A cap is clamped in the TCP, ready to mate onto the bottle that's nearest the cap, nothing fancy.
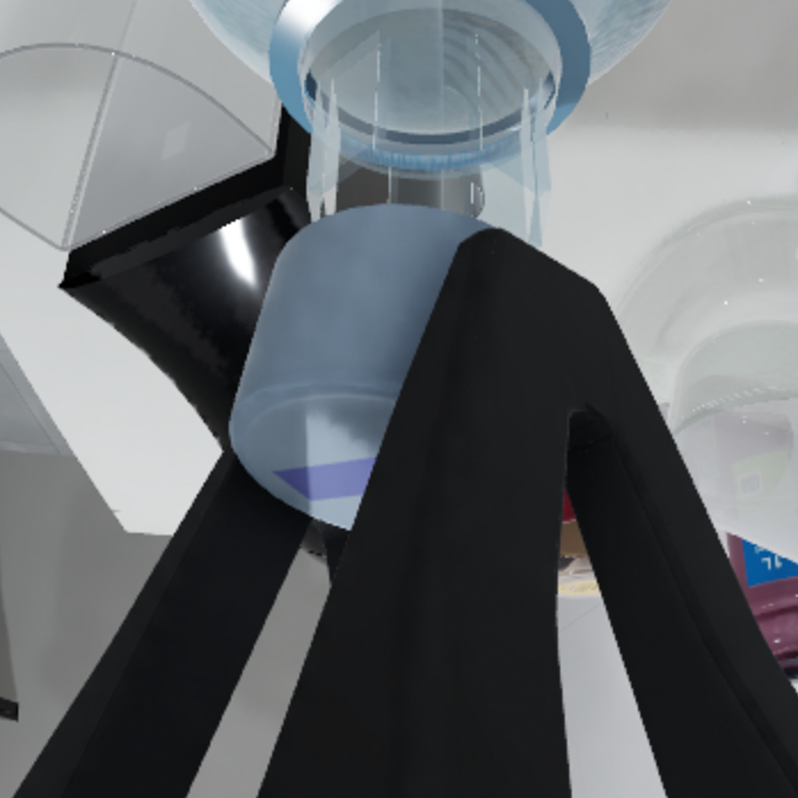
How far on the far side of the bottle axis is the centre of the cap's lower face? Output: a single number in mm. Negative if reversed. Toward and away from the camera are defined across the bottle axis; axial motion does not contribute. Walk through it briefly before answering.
Leading end at (421, 313), bottle at (428, 219)
Gap along the axis ≈ 5.7 mm
Pushed straight on, it lands at (421, 262)
Its miss has a component of 42.8 px to the far side
Scale that way ≈ 6.06 px/mm
Offset = 42.8 / 6.06 = 7.1 mm
Answer: 7.1

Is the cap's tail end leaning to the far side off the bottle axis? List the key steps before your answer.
If it were straight, the cap would be seen about 60° from end-on
It's seen about 53° from end-on
Its tail end leans 60 - 53 = 7° to the near side, so its leading end points to the far side
Answer: no
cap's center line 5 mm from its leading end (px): (412, 357)
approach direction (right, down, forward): [0.00, -0.87, 0.49]
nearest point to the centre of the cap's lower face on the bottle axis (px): (428, 272)
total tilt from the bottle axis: 12°
